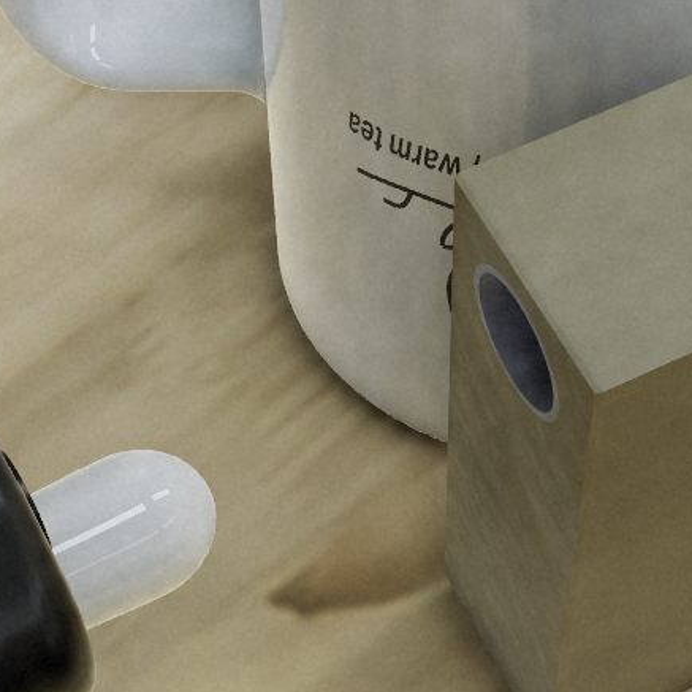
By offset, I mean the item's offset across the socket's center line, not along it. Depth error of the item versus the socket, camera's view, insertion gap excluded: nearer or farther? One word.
farther
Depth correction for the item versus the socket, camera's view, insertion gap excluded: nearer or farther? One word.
nearer
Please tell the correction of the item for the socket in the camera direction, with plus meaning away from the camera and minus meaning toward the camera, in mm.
-2.1 mm
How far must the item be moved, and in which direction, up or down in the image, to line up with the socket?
1.1 mm up
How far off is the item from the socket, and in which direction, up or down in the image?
1.1 mm down
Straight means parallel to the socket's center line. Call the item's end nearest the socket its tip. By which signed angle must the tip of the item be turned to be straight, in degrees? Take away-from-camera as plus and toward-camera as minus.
-4°
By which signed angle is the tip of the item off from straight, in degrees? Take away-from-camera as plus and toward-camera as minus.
+4°
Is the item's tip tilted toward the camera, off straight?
No.
